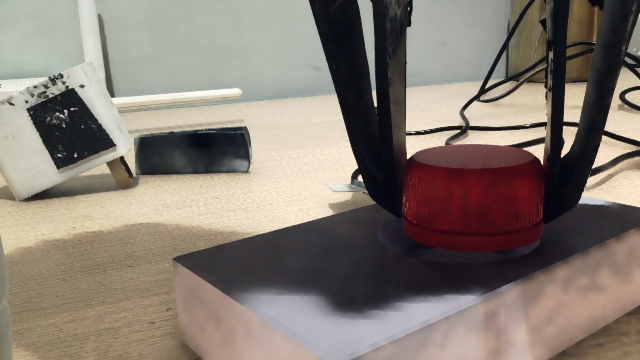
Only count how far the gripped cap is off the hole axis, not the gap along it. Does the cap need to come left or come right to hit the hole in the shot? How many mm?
Left, 3.3 mm

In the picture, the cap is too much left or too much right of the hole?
Too much right

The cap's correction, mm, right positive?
-3.3 mm
